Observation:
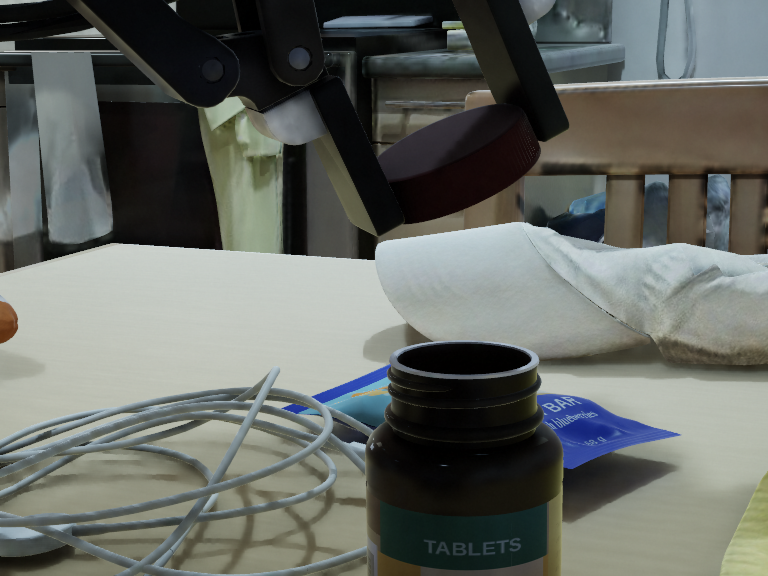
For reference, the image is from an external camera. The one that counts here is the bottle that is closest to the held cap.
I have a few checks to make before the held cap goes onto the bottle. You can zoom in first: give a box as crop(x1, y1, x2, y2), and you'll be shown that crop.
crop(290, 20, 660, 390)
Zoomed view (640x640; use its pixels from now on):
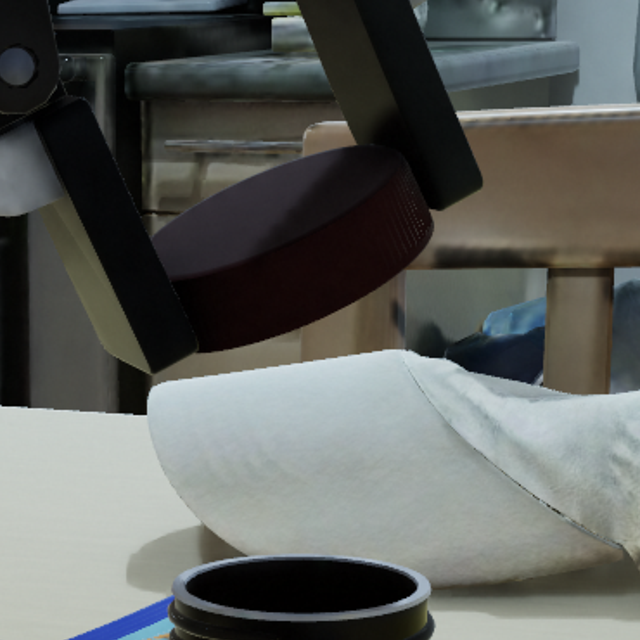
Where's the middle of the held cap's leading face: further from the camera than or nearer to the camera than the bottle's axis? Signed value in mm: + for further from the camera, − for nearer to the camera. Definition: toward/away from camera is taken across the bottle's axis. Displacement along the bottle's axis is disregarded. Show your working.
Lower end at (294, 279), bottle at (301, 583)
Gap along the axis ≈ 39.9 mm
Pushed straight on, it lands at (294, 562)
Its miss has a component of 21.2 px further from the camera
Scale that way ≈ 1.73 px/mm
Offset = 21.2 / 1.73 = 12.3 mm
Final answer: 12.3
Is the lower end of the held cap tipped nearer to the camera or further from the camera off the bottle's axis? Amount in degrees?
12 degrees further
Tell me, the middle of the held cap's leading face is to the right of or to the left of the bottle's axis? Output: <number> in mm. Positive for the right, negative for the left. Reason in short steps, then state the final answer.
Lower end at (294, 279), bottle at (301, 583)
Gap along the axis ≈ 39.9 mm
Pushed straight on, it lands at (294, 562)
Its miss has a component of 7.0 px to the left
Scale that way ≈ 7.25 px/mm
Offset = 7.0 / 7.25 = 1.0 mm
Final answer: -1.0
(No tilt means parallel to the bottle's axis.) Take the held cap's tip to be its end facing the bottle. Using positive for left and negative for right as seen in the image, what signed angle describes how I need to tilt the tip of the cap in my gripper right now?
22°
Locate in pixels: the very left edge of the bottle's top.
(170, 583)
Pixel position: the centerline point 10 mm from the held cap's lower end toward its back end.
(266, 215)
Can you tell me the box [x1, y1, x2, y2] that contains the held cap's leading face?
[156, 209, 433, 354]
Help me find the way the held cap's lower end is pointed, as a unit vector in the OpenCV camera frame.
[0.40, 0.85, 0.34]
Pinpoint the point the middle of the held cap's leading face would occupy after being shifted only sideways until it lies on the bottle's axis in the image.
(301, 290)
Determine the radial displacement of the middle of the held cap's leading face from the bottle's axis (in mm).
12.3
